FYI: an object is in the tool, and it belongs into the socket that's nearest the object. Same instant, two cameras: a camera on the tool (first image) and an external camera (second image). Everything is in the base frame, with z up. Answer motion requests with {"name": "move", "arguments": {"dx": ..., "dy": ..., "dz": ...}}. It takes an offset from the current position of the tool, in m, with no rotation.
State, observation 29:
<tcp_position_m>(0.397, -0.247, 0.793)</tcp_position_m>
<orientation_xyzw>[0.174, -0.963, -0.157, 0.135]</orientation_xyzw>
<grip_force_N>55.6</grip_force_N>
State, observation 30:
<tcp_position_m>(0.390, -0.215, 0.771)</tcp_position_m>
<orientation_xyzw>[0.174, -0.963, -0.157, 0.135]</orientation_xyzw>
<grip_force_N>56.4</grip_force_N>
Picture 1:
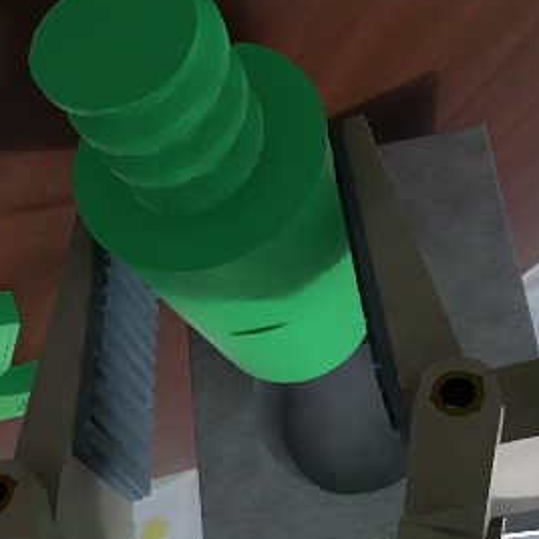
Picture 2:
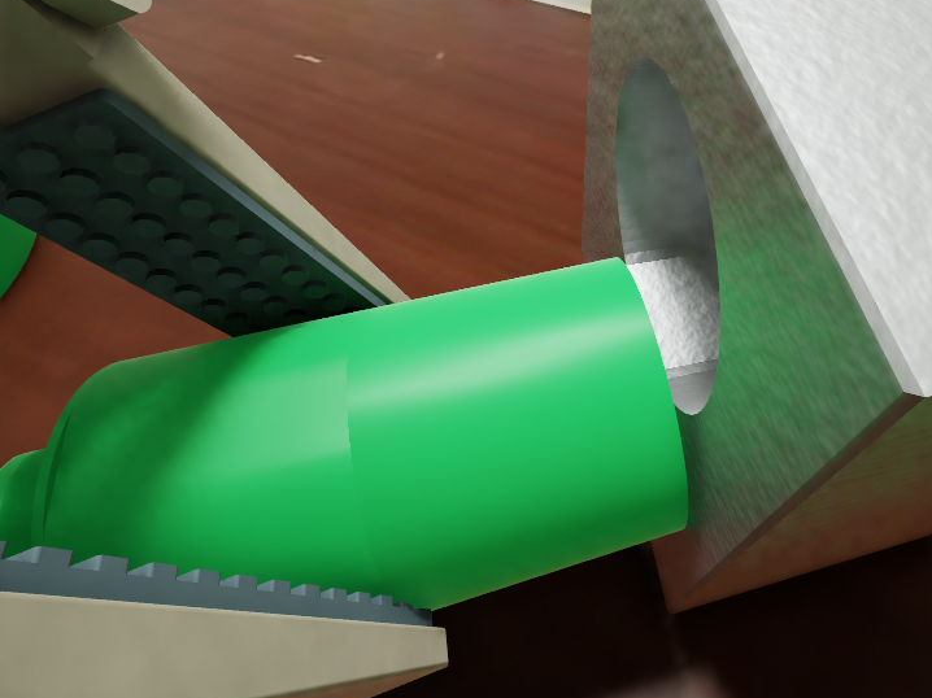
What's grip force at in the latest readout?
56.4 N
